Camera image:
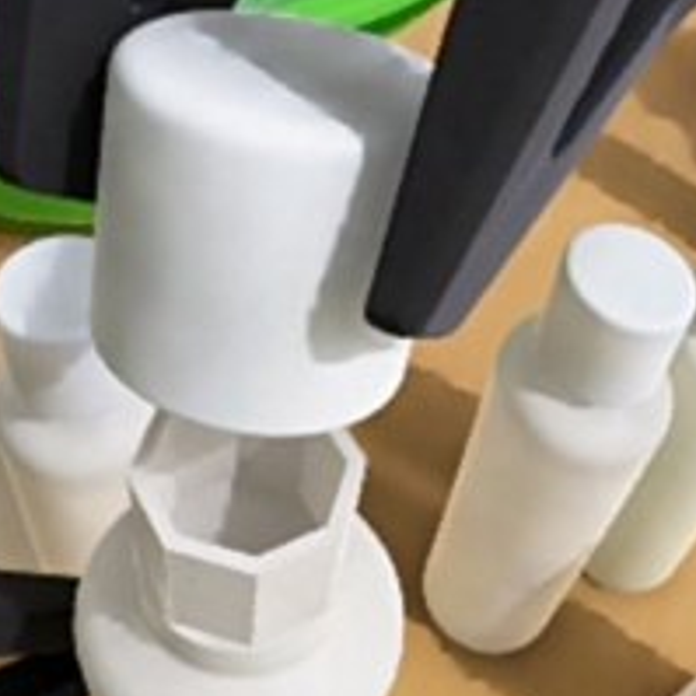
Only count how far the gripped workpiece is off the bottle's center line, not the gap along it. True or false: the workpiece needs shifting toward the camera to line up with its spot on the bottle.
True

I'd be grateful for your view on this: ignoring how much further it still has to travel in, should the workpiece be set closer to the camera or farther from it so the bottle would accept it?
closer

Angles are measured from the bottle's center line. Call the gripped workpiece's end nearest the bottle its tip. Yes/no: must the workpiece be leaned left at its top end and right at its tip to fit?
yes

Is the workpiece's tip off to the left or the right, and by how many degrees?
The left, 7°

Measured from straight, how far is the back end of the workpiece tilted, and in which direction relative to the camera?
15°, away from the camera

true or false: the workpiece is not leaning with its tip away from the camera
true
